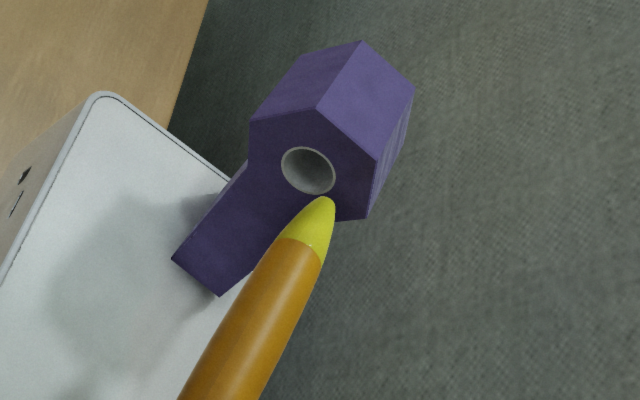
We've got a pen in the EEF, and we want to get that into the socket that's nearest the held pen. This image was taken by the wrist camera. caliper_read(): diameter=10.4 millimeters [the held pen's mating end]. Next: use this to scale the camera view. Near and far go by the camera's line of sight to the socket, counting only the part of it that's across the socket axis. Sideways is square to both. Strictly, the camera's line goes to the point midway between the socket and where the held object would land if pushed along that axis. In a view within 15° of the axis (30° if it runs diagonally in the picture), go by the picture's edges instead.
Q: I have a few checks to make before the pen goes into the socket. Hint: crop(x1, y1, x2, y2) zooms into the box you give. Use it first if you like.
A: crop(200, 140, 430, 370)
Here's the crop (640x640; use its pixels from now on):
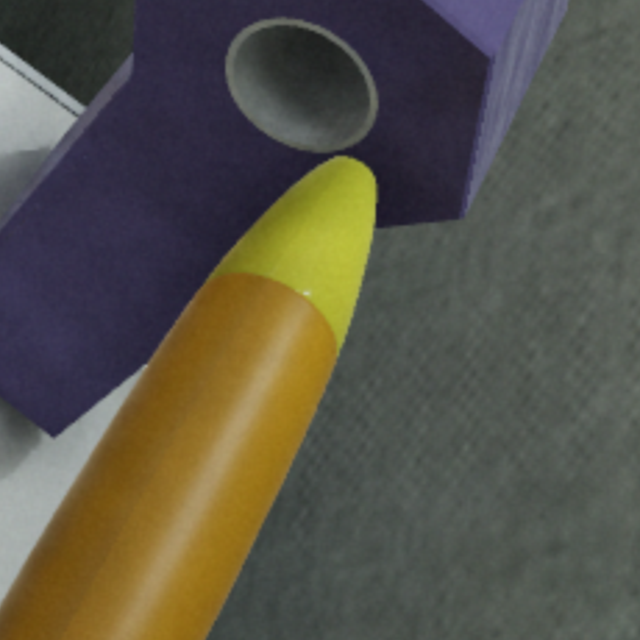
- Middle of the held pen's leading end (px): [351, 175]
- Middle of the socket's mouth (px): [300, 86]
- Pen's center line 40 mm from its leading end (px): [118, 601]
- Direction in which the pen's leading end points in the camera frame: [0.37, -0.66, 0.65]
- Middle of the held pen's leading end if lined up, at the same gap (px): [271, 132]
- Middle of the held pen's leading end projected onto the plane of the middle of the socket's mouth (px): [378, 128]

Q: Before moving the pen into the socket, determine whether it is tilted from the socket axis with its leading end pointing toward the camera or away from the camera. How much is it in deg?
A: Toward, 5°

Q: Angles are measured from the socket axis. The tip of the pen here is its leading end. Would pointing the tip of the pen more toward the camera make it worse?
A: Yes

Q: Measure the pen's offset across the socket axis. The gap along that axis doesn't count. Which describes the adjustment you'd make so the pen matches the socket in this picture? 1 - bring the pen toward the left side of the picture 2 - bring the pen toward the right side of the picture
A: 1

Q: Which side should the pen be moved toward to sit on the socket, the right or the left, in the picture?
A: left
